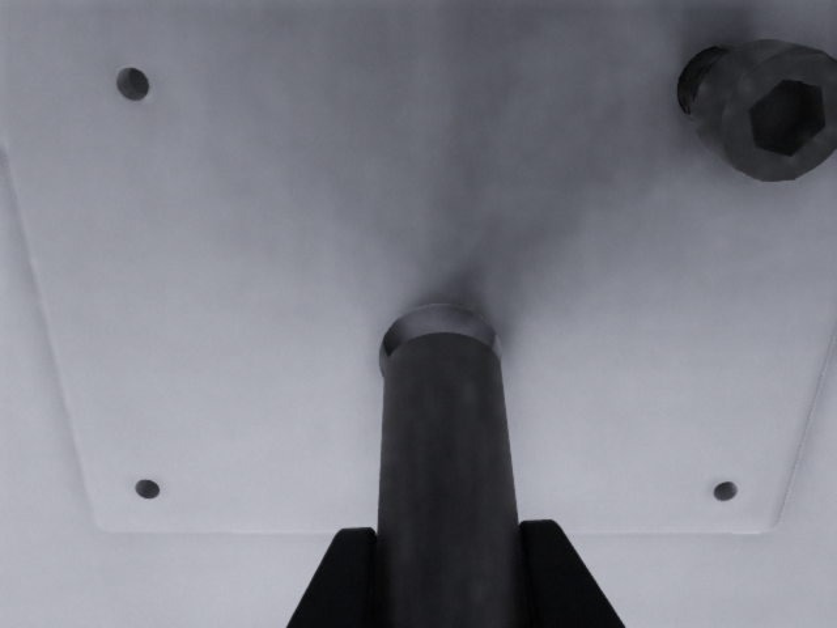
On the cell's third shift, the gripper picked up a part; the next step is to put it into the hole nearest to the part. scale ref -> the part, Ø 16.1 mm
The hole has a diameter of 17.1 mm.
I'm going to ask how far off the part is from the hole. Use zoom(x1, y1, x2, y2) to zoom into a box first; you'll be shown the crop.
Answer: zoom(230, 128, 730, 628)
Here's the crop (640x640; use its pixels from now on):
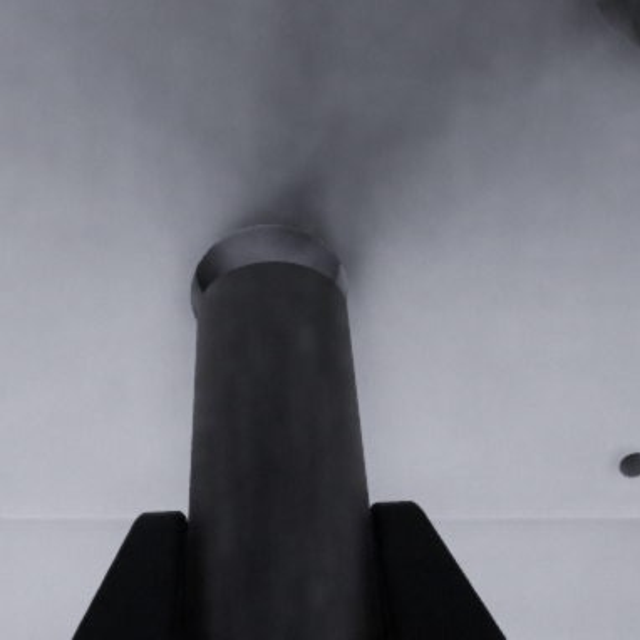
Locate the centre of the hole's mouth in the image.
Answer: (269, 295)
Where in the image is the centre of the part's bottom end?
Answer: (272, 311)
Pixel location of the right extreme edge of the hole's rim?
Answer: (347, 290)
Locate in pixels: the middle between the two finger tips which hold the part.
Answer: (261, 539)
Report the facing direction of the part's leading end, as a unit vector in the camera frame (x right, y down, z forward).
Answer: [0.00, -0.68, 0.73]
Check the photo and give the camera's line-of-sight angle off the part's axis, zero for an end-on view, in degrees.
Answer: 48 degrees
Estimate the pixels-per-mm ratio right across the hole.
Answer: 9.0
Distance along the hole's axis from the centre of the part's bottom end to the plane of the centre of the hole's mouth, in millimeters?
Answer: 3.3 mm
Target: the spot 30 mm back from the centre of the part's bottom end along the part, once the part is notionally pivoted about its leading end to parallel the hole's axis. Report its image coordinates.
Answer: (285, 505)
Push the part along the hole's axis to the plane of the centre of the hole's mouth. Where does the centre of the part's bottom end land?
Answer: (271, 296)
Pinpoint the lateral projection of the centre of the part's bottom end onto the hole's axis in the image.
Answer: (270, 310)
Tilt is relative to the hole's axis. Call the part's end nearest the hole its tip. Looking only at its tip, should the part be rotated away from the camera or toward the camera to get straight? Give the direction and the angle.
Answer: Away from the camera, 17°
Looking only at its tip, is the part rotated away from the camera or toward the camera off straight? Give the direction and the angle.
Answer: Toward the camera, 17°
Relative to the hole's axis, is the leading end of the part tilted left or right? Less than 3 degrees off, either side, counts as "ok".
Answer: ok
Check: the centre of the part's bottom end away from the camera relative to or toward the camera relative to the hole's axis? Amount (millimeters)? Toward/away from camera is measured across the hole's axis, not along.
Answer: Away, 0.1 mm
